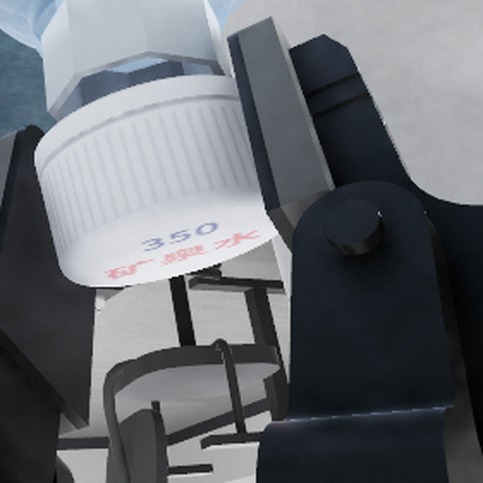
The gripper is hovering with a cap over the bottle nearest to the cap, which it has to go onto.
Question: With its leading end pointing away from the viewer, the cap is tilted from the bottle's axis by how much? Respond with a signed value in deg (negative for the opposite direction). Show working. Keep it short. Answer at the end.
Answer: If it were straight, the cap would be seen about 63° from end-on
It's seen about 68° from end-on
Its rear end leans 68 - 63 = 5° away from the viewer, so its leading end points toward the viewer
Final answer: -5
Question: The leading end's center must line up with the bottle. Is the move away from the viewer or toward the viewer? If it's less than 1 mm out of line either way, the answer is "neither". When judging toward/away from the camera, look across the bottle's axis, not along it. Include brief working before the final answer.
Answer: Leading end at (147, 132), bottle at (142, 102)
Gap along the axis ≈ 4.9 mm
Pushed straight on, it lands at (142, 102)
Its miss has a component of 0.5 px toward the viewer
Scale that way ≈ 3.33 px/mm
Offset = 0.5 / 3.33 = 0.2 mm
Final answer: neither
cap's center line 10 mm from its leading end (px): (167, 198)
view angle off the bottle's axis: 61°
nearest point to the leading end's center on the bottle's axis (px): (147, 132)
